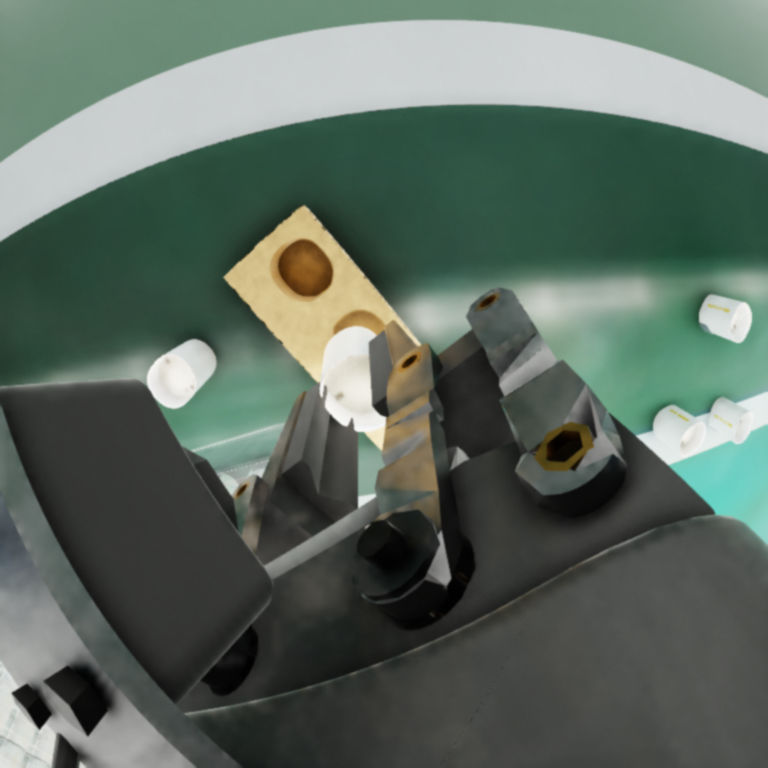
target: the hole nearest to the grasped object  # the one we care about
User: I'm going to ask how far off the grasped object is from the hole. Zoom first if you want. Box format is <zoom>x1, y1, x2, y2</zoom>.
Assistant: <zoom>260, 270, 420, 430</zoom>
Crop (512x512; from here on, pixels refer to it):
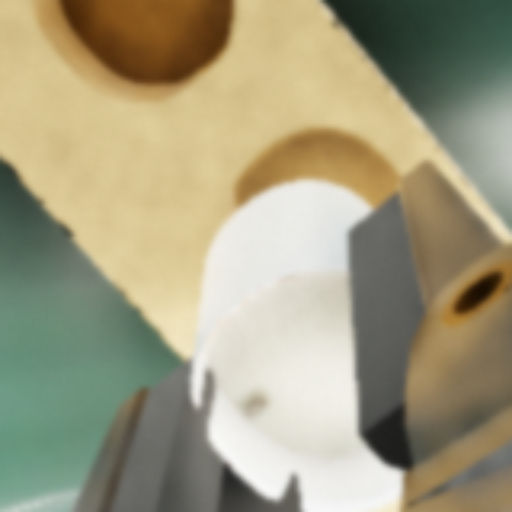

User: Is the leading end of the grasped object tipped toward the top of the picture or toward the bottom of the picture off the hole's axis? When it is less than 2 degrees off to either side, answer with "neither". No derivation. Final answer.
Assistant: up

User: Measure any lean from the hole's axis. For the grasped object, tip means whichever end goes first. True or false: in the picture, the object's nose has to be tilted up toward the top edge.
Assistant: False

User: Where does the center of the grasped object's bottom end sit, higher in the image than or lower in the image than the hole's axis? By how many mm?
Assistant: lower, 0.5 mm

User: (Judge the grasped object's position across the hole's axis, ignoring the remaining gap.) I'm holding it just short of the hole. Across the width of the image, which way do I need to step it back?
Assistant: To the right.

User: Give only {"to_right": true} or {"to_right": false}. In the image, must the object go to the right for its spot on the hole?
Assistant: {"to_right": true}
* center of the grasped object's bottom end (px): (315, 285)
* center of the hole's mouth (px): (327, 228)
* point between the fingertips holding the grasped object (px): (330, 365)
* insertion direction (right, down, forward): [-0.07, -0.34, 0.94]
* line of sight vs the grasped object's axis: 21 degrees
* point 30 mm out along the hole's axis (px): (331, 280)
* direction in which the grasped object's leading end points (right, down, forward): [-0.11, -0.41, 0.90]
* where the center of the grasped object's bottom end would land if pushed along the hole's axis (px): (313, 231)
